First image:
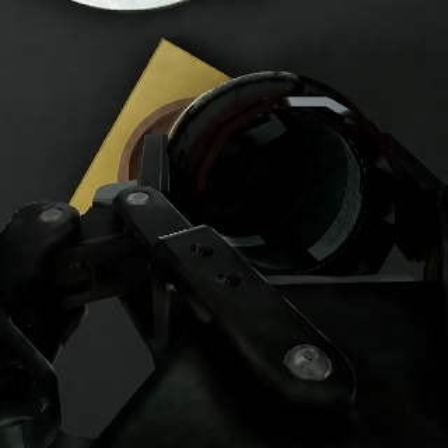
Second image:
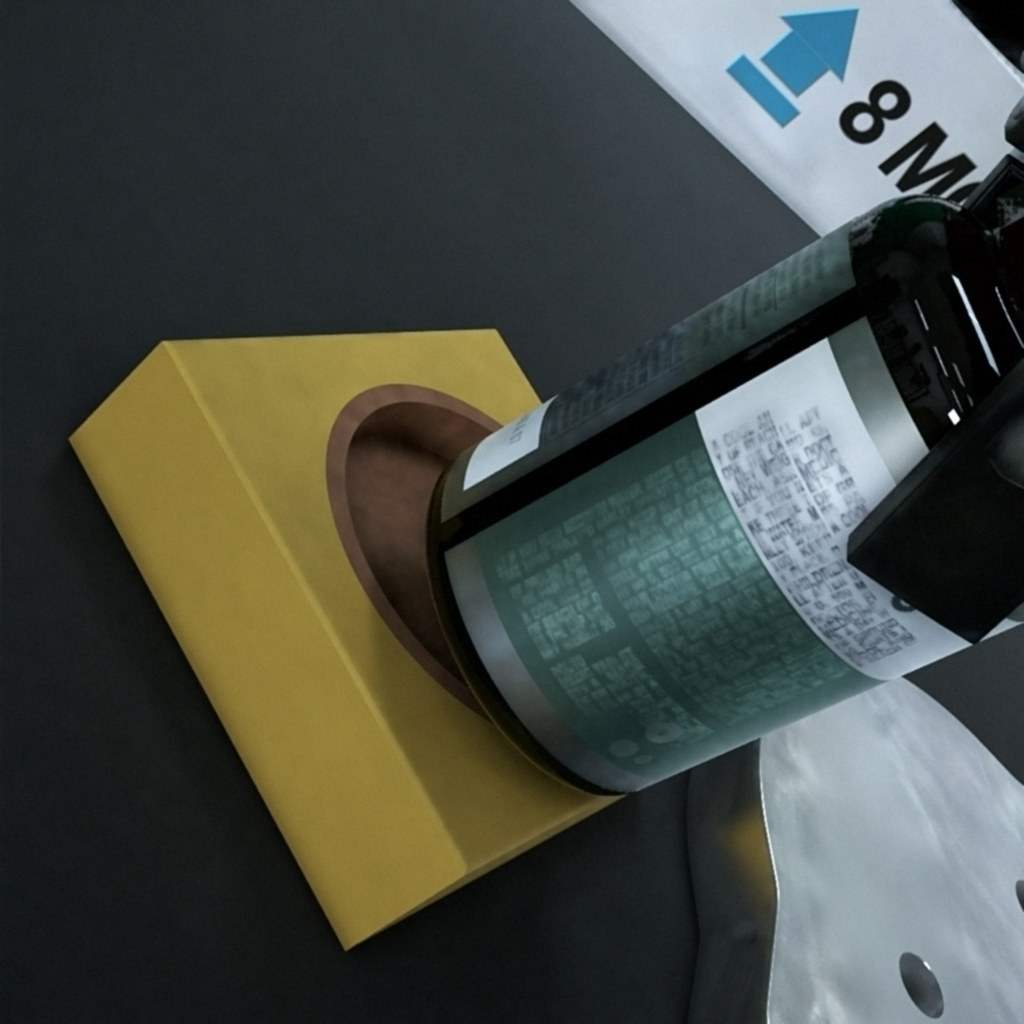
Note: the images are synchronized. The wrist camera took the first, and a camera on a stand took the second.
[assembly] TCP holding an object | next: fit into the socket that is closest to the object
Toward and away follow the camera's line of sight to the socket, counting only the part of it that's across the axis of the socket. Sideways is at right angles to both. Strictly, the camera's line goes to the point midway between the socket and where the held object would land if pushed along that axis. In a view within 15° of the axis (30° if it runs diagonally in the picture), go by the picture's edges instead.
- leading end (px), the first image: (233, 159)
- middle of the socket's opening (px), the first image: (200, 179)
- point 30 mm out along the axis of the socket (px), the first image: (206, 199)
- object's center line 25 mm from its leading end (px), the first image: (242, 164)
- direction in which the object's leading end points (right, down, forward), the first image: [-0.01, 0.01, 1.00]
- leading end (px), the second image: (536, 626)
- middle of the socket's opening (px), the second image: (494, 557)
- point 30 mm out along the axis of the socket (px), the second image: (613, 464)
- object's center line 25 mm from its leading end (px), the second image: (656, 564)
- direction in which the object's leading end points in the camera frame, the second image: [-0.77, 0.43, 0.47]
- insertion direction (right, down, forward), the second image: [-0.68, 0.53, 0.51]
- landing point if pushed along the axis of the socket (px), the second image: (517, 640)
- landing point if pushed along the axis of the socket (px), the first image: (231, 157)
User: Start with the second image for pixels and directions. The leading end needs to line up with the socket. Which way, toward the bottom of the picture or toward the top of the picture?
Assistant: up
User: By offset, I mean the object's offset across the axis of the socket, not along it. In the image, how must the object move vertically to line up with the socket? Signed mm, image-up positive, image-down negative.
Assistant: +14.0 mm
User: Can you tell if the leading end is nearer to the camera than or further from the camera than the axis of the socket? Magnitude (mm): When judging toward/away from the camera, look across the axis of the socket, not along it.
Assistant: 10.0 mm nearer
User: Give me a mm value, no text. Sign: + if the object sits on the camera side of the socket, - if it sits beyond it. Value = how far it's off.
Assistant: 10.0
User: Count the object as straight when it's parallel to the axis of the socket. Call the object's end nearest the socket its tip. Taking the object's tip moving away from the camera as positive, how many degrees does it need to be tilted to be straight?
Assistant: 3°
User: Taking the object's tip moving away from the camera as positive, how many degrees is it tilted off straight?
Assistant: -3°
